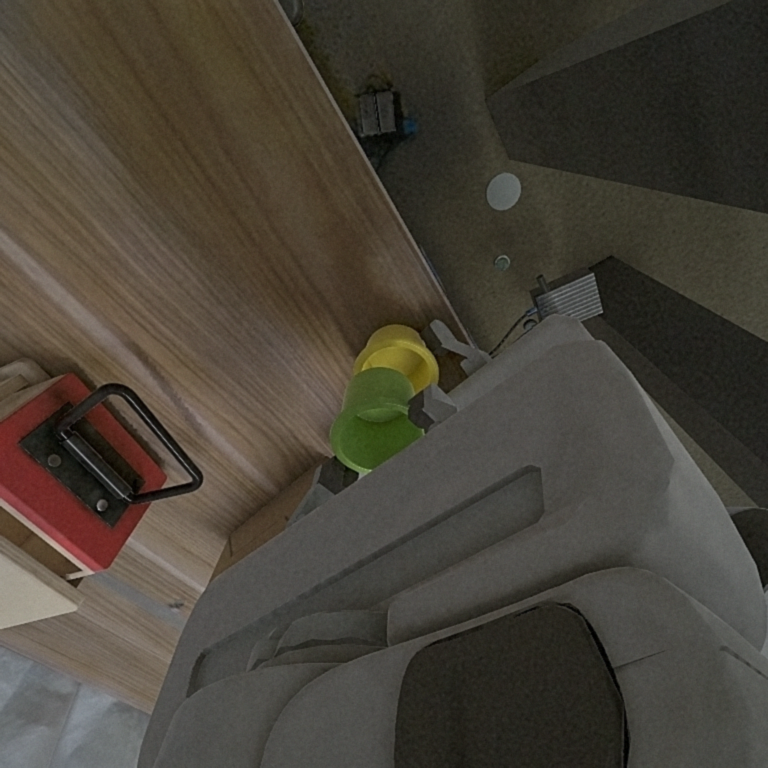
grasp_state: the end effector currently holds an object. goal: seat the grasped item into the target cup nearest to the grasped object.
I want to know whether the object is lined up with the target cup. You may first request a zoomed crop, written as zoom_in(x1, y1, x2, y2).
zoom_in(270, 320, 440, 490)
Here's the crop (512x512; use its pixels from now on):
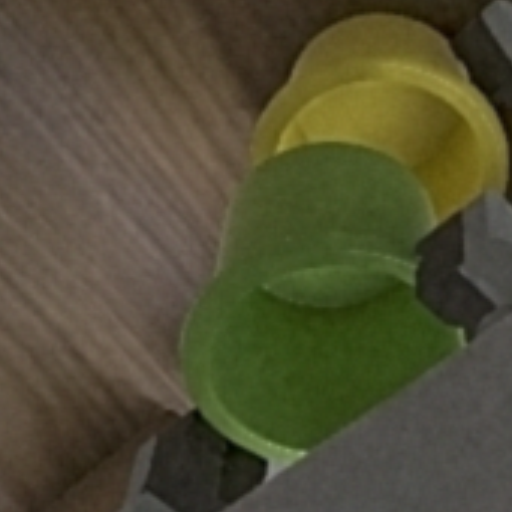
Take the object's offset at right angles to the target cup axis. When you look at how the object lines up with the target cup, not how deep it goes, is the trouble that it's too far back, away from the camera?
No
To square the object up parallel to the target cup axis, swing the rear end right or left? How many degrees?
3° left
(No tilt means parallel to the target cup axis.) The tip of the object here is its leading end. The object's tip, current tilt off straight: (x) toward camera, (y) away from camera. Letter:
x
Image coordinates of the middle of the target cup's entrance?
(378, 174)
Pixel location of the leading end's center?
(329, 227)
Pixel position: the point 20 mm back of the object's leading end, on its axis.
(332, 297)
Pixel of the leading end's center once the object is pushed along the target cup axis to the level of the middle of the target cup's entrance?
(334, 150)
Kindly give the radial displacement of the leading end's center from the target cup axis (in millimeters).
11
